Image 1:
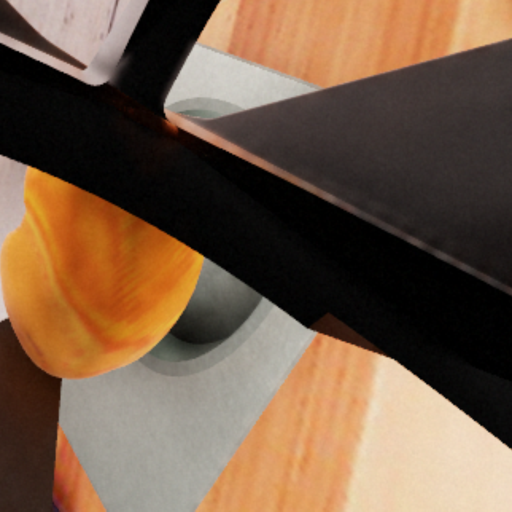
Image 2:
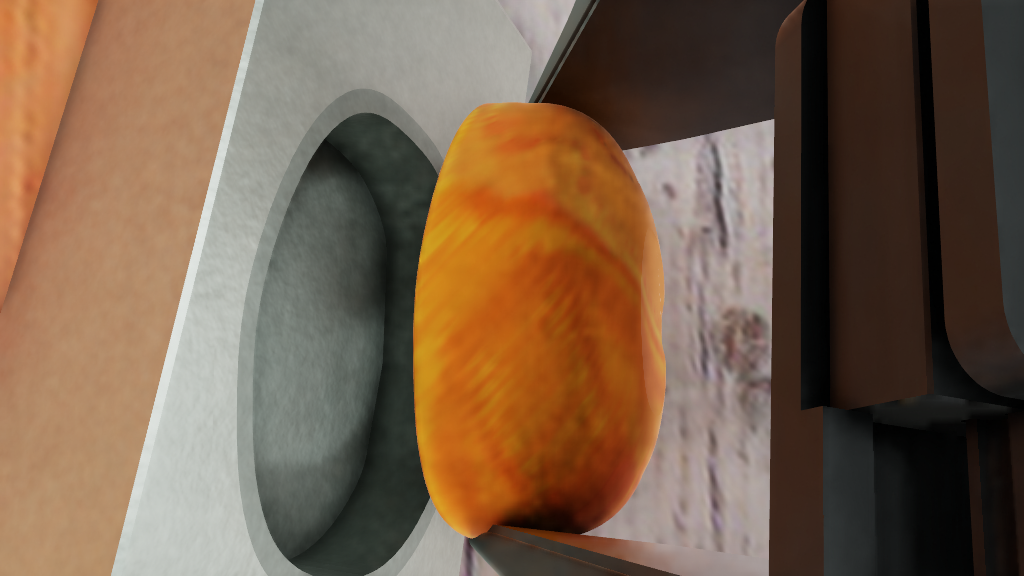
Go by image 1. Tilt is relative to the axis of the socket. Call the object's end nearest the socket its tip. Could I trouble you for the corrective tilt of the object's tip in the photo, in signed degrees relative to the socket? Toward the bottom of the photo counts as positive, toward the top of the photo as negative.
+2°
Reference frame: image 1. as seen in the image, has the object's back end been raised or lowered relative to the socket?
it's been lowered.
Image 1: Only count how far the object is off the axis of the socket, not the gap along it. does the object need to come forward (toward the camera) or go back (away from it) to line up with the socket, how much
forward, 9.4 mm
